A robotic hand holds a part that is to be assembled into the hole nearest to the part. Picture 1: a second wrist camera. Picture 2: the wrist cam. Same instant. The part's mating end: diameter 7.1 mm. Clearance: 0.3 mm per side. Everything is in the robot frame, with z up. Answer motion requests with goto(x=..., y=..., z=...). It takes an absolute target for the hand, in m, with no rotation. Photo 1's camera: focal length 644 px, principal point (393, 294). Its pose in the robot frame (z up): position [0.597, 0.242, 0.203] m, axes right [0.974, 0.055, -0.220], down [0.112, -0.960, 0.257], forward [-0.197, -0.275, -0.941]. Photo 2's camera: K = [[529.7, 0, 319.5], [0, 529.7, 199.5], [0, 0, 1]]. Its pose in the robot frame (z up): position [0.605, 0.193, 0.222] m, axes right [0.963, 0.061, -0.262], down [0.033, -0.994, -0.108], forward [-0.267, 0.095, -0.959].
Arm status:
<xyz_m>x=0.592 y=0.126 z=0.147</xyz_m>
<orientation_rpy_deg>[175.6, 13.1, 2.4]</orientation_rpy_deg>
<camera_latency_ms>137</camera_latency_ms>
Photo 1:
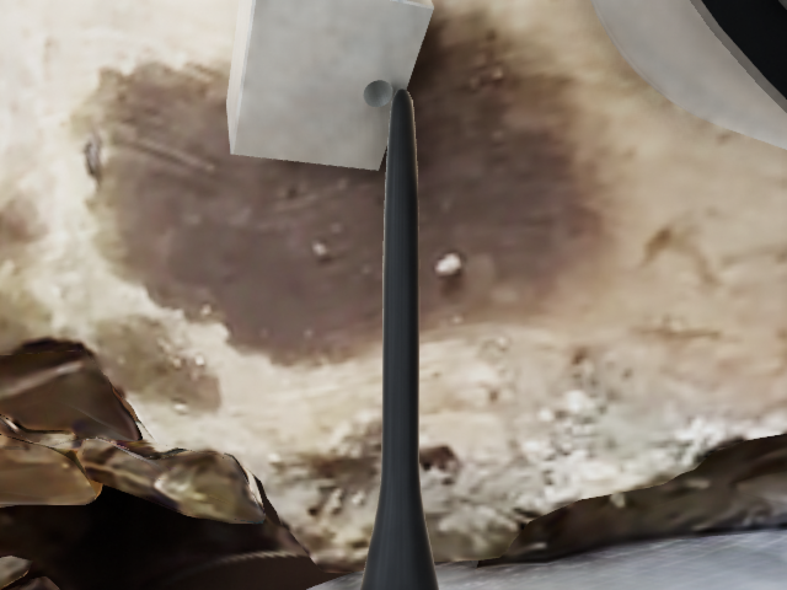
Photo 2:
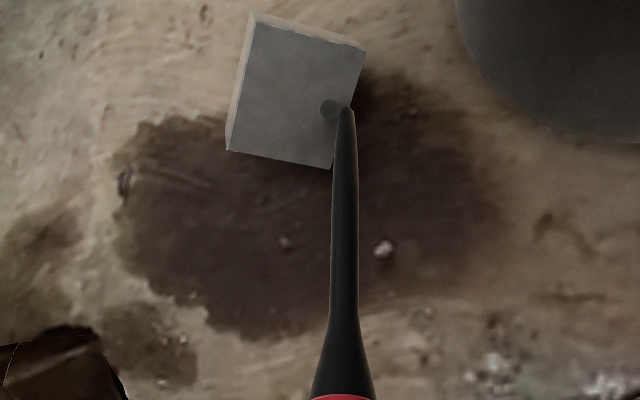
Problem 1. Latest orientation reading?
[175.6, 13.1, 2.4]
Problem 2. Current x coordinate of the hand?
0.592 m
